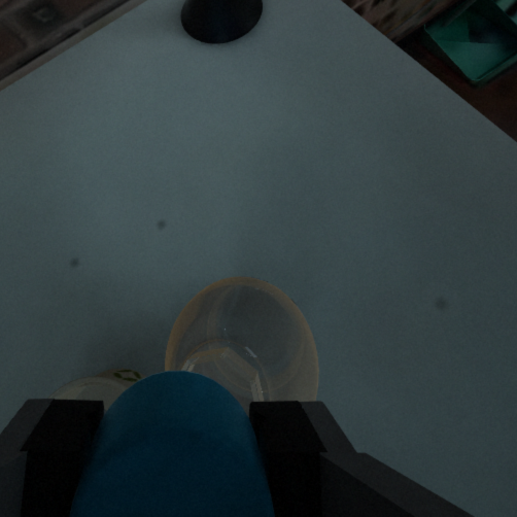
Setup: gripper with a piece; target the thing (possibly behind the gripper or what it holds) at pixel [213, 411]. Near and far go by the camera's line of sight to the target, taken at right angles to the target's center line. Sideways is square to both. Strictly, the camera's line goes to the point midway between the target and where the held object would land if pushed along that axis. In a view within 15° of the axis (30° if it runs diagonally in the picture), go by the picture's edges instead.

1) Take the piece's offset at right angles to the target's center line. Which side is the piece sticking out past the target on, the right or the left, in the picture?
left

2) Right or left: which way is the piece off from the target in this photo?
It's off to the left.

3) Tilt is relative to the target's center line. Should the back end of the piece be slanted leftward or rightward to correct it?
It should be slanted leftward.

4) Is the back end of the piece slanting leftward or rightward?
It slants rightward.

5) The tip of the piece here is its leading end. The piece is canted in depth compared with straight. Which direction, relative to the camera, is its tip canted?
Toward the camera

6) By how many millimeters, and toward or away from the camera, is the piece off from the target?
2 mm away from the camera.

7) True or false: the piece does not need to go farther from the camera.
True

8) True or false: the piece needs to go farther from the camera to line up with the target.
False
